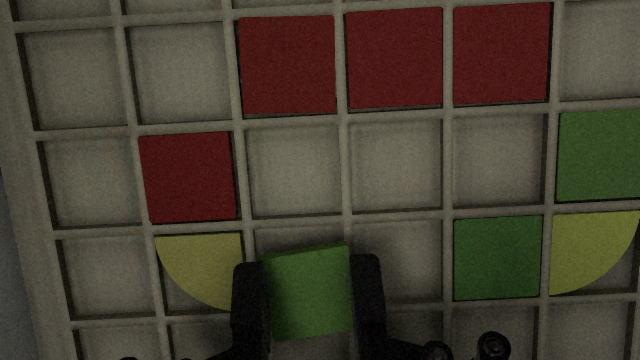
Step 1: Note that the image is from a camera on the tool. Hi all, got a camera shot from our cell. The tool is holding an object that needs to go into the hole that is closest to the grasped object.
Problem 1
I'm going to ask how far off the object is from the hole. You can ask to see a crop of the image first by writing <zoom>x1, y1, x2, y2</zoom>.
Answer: <zoom>200, 140, 420, 360</zoom>
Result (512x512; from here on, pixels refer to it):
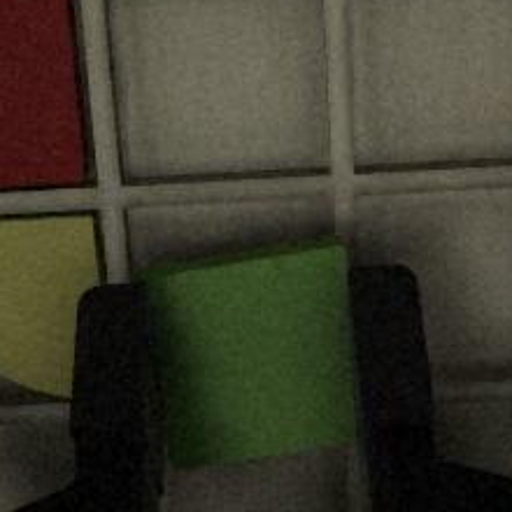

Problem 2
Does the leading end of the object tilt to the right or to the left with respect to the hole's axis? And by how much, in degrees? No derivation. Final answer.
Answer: 1° left
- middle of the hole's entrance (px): (234, 300)

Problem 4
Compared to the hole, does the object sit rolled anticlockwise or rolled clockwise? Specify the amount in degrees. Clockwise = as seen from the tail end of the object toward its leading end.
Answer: 7° anticlockwise

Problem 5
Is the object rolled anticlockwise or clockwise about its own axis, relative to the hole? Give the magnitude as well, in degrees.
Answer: 7° anticlockwise
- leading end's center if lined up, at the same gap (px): (232, 324)
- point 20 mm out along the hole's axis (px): (228, 373)

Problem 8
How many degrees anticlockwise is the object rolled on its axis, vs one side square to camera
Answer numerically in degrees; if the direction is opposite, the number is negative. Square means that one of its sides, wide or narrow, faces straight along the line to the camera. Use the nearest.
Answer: 11
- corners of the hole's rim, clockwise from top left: (121, 207), (334, 196), (343, 389), (139, 400)
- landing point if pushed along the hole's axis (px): (257, 322)

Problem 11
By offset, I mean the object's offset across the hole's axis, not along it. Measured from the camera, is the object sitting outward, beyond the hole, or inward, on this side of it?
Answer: Outward

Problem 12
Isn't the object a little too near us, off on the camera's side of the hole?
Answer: No

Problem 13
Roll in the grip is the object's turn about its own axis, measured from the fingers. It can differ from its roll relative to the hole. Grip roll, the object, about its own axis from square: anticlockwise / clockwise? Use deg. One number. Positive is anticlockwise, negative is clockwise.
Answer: 6
